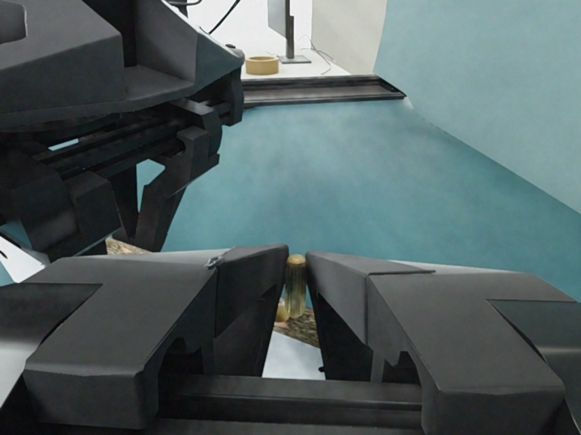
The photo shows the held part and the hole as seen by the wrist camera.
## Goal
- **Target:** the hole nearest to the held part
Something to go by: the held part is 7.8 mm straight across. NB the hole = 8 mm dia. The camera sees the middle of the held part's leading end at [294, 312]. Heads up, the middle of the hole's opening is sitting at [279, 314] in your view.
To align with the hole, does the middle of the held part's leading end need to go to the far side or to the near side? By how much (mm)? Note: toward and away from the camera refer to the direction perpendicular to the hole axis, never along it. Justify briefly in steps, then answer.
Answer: Lower end at [294, 312], hole at [279, 314]
Gap along the axis ≈ 1.5 mm
Pushed straight in, it lands at [294, 314]
Its miss has a component of 0.8 px to the near side
Scale that way ≈ 2.1 px/mm
Offset = 0.8 / 2.1 = 0.4 mm
=> far side, 0.4 mm
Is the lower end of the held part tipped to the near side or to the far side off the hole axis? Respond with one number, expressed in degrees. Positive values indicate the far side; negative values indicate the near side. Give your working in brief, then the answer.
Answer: If it were straight, the held part would be seen about 40° from end-on
It's seen about 46° from end-on
Its rear end leans 46 - 40 = 6° to the far side, so its lower end points to the near side
=> -6
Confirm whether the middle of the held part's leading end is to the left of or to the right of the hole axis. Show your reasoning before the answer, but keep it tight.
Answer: Lower end at [294, 312], hole at [279, 314]
Gap along the axis ≈ 1.5 mm
Pushed straight in, it lands at [294, 314]
Its miss has a component of 15.6 px right
Scale that way ≈ 2.6 px/mm
Offset = 15.6 / 2.6 = 6.0 mm
=> right
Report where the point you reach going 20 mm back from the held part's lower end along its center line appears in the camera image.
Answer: [296, 269]
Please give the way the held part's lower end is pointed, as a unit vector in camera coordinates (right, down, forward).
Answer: [-0.02, 0.89, 0.46]
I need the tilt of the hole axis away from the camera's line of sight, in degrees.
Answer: 39 degrees
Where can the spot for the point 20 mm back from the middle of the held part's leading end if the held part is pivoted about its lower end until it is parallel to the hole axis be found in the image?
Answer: [295, 273]
